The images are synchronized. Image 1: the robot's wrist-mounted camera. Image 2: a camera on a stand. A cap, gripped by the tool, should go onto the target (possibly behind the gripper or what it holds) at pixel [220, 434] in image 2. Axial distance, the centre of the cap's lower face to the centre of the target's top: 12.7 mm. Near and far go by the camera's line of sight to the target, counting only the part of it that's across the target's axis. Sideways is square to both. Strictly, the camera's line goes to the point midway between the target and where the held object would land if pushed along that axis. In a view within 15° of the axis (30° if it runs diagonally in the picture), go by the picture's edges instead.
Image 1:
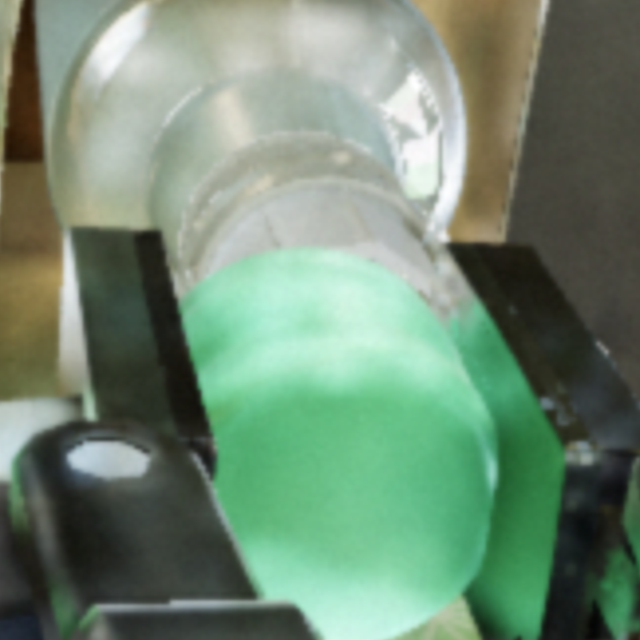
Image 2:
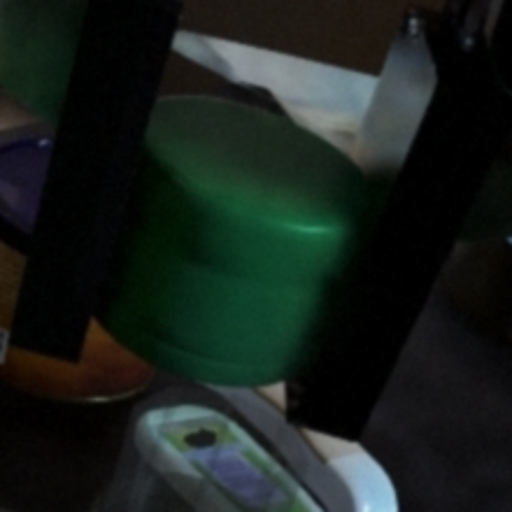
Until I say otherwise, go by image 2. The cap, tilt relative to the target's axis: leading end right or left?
left
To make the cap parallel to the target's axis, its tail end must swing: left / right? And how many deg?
left, 4°
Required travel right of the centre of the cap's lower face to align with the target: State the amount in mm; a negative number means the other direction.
6.3
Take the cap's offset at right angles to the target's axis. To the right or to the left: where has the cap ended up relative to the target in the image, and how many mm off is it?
To the left, 6.3 mm
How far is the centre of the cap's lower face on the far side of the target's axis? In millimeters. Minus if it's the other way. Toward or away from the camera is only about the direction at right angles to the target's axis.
0.4
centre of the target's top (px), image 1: (344, 354)
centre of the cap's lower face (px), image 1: (292, 392)
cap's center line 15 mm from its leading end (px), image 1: (327, 486)
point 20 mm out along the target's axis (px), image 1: (384, 445)
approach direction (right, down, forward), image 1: [0.03, -0.32, 0.95]
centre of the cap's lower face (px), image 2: (197, 315)
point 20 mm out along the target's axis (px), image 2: (274, 270)
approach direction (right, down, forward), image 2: [-0.23, 0.79, 0.57]
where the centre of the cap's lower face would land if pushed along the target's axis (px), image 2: (167, 415)
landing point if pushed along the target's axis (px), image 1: (273, 337)
